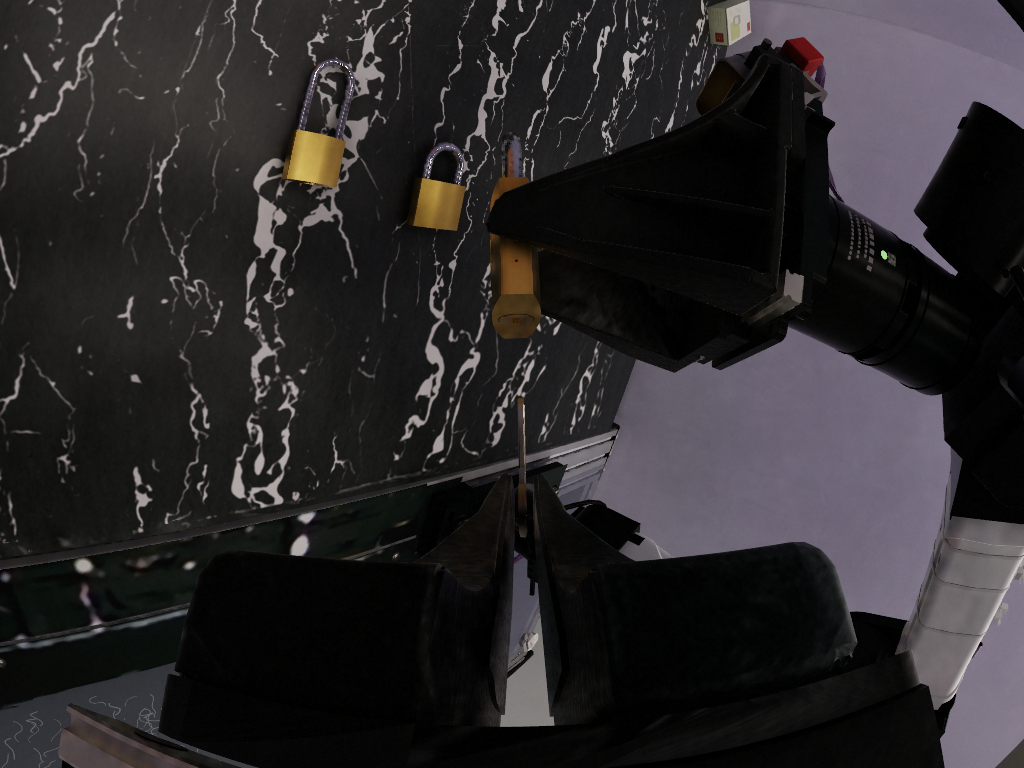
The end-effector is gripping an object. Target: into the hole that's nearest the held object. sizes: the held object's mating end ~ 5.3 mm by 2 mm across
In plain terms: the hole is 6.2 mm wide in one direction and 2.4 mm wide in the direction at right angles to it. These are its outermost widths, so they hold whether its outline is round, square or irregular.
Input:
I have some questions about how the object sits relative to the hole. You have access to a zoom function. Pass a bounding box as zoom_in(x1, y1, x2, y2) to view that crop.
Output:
zoom_in(350, 230, 630, 510)
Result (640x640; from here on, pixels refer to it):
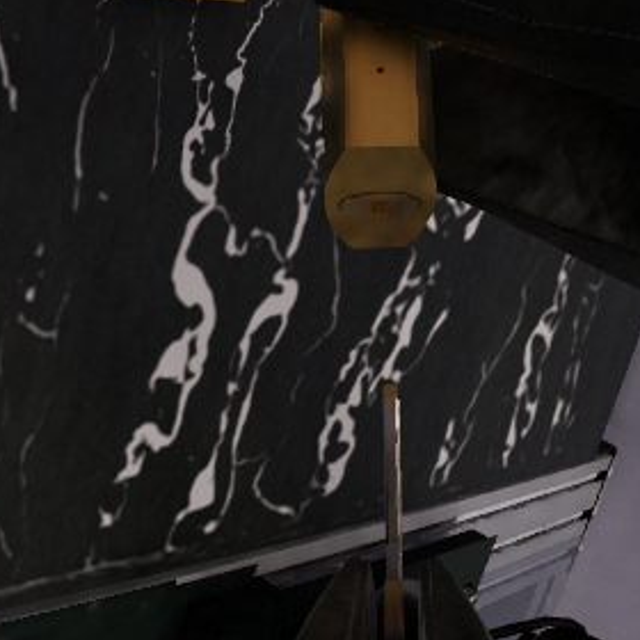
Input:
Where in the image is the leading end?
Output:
x=390, y=384
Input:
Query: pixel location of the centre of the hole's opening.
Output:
x=380, y=206
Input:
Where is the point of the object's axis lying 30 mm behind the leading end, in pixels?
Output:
x=394, y=613
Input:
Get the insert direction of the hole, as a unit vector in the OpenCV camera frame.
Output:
[-0.03, -0.99, 0.16]
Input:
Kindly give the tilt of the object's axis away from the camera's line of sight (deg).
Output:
88 degrees
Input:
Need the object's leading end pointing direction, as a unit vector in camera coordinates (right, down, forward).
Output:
[-0.02, -1.00, 0.07]
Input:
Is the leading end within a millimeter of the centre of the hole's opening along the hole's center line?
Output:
No
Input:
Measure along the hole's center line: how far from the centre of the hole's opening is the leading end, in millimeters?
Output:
26.1 mm
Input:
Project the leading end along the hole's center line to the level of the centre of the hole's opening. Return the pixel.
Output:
x=384, y=192
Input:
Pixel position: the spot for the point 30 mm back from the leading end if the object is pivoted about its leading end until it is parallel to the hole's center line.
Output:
x=397, y=615
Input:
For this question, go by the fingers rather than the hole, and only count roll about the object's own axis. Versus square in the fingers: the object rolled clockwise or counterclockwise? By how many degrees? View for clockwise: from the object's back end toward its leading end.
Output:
Counterclockwise, 3 degrees
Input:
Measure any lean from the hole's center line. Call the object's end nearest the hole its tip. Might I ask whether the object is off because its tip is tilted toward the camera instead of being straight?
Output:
Yes
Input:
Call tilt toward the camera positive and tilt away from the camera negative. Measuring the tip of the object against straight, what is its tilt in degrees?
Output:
+5°
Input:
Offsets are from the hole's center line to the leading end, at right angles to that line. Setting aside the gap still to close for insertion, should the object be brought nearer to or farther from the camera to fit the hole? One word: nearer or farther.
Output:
farther
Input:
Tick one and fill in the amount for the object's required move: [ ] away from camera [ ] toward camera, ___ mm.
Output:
Away from camera, 6.7 mm
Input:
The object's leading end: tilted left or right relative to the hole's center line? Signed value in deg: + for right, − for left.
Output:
1
